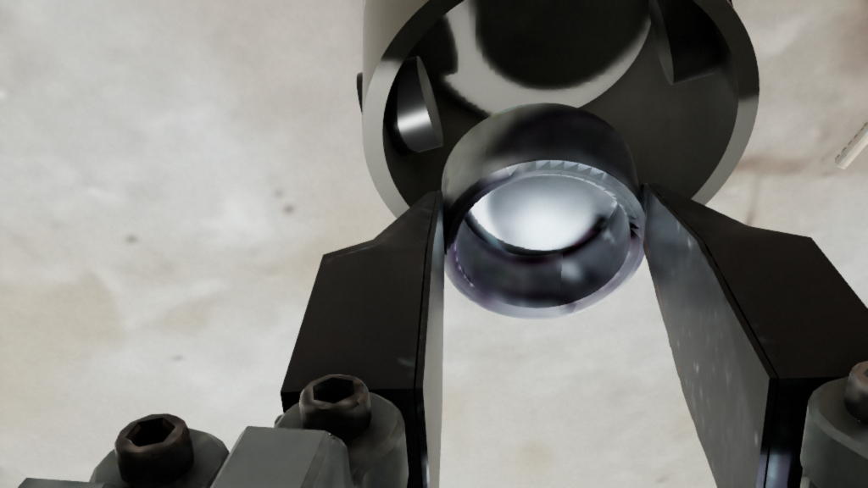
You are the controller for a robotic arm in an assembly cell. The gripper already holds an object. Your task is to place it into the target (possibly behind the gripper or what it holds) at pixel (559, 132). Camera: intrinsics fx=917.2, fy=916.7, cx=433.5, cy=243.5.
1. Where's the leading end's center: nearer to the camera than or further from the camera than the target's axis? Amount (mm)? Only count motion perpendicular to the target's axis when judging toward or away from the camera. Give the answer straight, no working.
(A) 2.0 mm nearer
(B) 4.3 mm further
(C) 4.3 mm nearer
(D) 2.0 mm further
B
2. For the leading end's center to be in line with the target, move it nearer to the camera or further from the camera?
nearer
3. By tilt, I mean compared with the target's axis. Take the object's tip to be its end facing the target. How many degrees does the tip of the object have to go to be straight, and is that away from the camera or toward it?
3°, toward the camera
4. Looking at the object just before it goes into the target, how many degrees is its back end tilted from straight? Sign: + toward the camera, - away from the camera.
+3°
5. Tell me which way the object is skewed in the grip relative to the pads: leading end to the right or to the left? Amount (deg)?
0°
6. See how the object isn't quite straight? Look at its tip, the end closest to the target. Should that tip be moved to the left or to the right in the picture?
Left
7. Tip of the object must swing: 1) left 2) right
1
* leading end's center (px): [537, 182]
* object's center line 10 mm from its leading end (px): [542, 222]
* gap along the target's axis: 5.2 mm
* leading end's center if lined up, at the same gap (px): [565, 152]
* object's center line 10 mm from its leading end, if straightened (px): [546, 224]
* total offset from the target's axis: 6.7 mm
